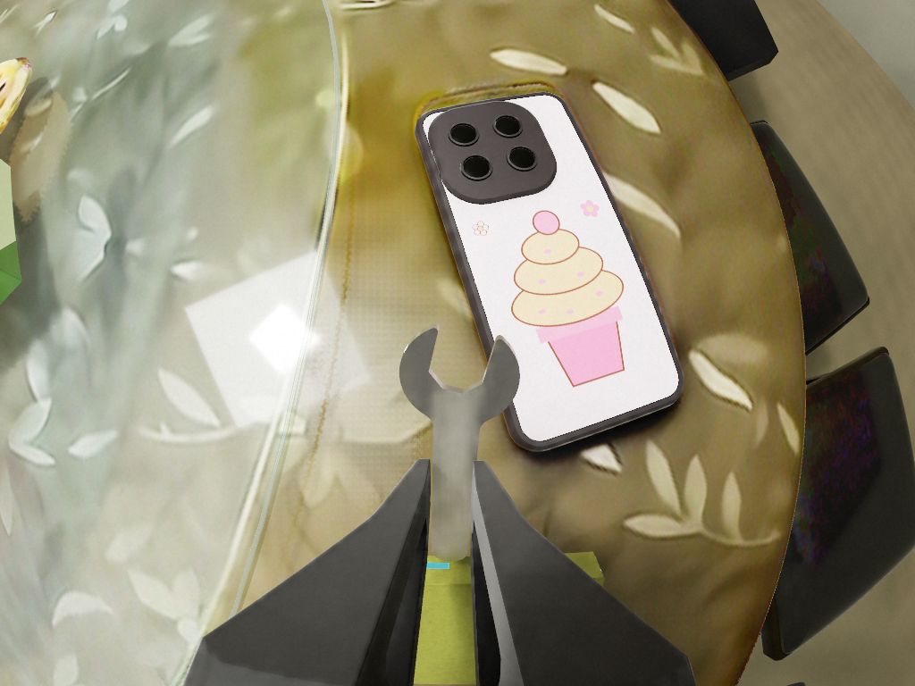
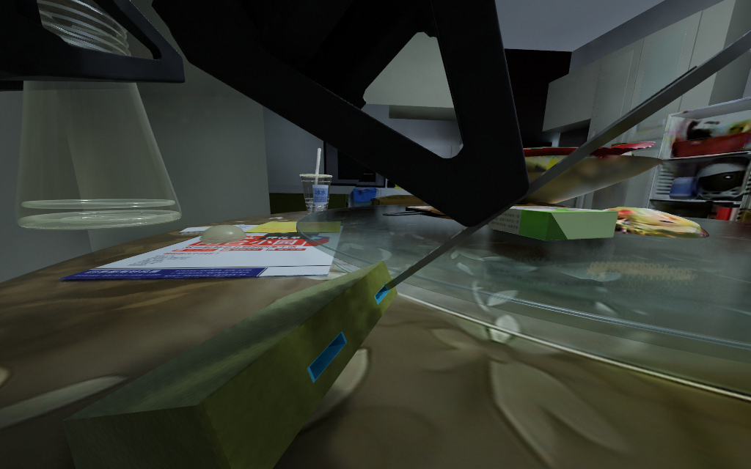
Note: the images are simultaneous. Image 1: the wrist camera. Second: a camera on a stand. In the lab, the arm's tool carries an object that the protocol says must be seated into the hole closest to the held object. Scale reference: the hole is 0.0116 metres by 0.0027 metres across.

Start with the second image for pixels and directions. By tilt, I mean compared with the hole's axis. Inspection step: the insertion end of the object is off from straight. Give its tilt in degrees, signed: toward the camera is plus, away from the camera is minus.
-5°
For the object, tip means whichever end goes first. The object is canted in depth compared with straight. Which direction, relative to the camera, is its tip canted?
Away from the camera
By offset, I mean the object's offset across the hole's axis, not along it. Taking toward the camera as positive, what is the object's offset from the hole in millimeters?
6.8 mm
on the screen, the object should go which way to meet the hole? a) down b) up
a
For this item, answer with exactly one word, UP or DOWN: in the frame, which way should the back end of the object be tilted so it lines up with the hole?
DOWN
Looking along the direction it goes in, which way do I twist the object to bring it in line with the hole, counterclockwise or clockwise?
Twist it 4° counterclockwise.
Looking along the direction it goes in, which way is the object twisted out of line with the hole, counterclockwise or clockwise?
It's twisted 4° clockwise out of line.
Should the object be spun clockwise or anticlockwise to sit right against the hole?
anticlockwise
